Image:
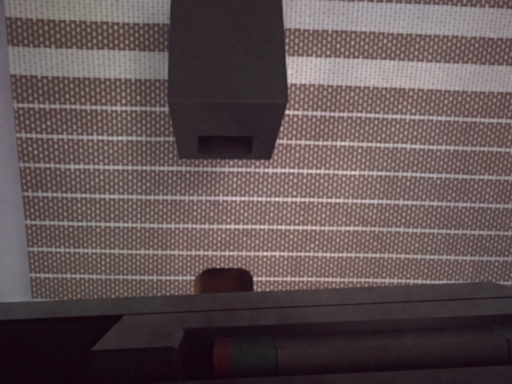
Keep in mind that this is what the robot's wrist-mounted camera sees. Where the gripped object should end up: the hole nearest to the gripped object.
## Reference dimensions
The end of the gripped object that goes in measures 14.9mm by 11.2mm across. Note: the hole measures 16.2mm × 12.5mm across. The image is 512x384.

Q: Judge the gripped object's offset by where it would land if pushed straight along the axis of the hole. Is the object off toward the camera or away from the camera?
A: away from the camera

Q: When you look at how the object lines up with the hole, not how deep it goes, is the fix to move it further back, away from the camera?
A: No

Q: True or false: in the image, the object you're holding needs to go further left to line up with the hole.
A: False

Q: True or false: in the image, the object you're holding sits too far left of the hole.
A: True
